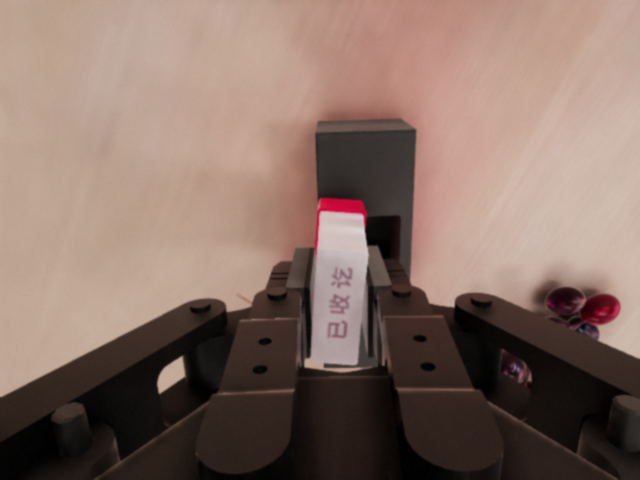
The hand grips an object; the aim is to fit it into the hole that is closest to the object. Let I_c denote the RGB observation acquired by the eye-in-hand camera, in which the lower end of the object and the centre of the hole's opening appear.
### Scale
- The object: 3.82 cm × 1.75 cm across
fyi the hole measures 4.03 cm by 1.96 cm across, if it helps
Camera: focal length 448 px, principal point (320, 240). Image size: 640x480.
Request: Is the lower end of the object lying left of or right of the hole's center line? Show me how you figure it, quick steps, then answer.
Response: Leading end at (336, 244), hole at (376, 261)
Gap along the axis ≈ 3.4 mm
Pushed straight in, it lands at (336, 241)
Its miss has a component of 36.0 px left
Scale that way ≈ 2.39 px/mm
Offset = 36.0 / 2.39 = 15.1 mm
Final answer: Left
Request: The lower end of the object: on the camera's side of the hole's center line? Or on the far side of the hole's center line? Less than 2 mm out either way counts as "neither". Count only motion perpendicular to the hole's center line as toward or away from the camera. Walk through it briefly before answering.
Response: Leading end at (336, 244), hole at (376, 261)
Gap along the axis ≈ 3.4 mm
Pushed straight in, it lands at (336, 241)
Its miss has a component of 25.6 px towards the camera
Scale that way ≈ 2.2 px/mm
Offset = 25.6 / 2.2 = 11.6 mm
Final answer: Camera's side
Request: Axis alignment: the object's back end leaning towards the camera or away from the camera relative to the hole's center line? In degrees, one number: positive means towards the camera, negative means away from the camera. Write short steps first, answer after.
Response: Leading end at (336, 244)
50 mm back along its center line: (338, 290)
If it were straight, that would be at (339, 304)
The difference has a component of 13.5 px towards the camera
At about 2.93 px/mm, that's 13.5 / 2.93 = 4.6 mm
Its back end leans asin(4.6 / 50) = 5° that way, so its leading end points away from the camera
Final answer: +5
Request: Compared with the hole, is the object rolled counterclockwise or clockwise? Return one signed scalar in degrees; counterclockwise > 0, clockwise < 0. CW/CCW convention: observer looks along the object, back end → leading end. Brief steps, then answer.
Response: Across its leading end, its midline runs from (315, 242) to (358, 246)
Matched to the hole, that would run from (315, 244) to (358, 243)
So it's rolled about 6° clockwise
Final answer: -6
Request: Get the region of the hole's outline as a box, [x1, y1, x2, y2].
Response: [352, 215, 400, 303]
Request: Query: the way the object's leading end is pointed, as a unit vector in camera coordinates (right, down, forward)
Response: [0.03, -0.27, 0.96]
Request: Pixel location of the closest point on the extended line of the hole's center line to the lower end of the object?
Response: (377, 264)
